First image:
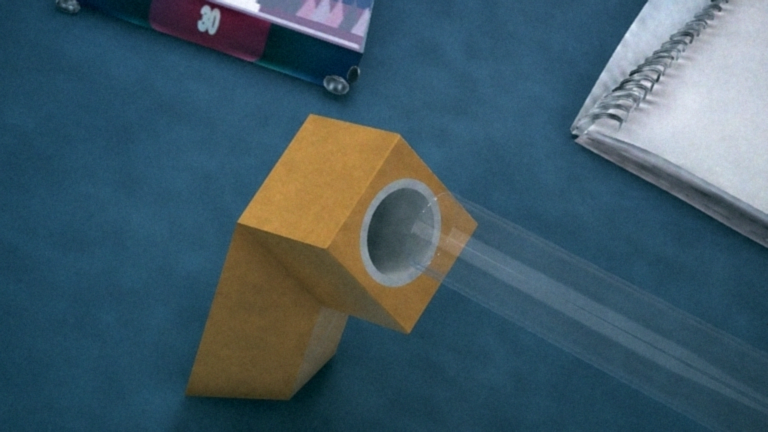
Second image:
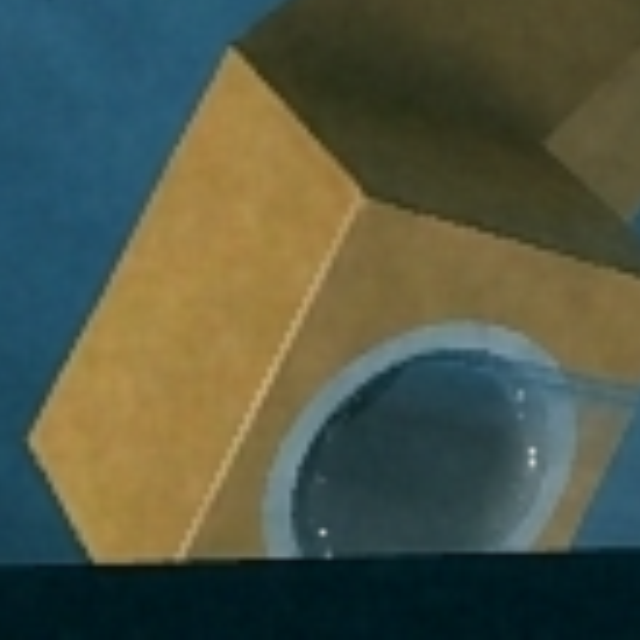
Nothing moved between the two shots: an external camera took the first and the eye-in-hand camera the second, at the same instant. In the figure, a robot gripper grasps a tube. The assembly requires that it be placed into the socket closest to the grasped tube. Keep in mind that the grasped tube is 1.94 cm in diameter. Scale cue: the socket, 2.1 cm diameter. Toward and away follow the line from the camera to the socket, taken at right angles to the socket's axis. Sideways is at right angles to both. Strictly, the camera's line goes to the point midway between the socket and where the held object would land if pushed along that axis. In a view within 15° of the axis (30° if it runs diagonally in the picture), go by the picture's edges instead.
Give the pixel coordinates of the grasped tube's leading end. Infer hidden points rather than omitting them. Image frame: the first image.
[431, 229]
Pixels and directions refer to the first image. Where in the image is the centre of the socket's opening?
[401, 232]
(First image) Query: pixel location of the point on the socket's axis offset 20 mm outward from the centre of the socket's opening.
[462, 250]
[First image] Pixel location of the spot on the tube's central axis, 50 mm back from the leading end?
[614, 325]
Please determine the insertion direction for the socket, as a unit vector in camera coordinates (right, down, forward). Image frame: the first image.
[-0.67, -0.18, 0.72]
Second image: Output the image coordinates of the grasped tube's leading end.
[422, 478]
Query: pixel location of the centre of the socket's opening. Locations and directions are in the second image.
[425, 475]
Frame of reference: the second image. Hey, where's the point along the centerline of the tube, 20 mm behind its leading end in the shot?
[581, 521]
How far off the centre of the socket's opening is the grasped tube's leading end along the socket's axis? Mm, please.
5.8 mm
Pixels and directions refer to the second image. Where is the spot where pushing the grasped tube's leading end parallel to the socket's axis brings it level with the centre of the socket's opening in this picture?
[394, 442]
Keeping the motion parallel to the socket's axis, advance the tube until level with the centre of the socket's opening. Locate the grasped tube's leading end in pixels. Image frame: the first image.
[414, 224]
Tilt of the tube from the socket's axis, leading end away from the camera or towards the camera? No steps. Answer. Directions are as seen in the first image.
Towards
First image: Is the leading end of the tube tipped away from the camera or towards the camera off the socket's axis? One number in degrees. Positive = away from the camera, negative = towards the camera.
-17
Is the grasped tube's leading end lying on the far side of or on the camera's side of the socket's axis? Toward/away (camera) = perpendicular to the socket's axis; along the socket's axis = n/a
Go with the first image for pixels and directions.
Far side
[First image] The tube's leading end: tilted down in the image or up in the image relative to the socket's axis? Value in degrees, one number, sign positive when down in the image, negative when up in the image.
-11
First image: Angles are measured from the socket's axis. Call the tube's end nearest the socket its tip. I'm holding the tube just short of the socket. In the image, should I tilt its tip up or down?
Down
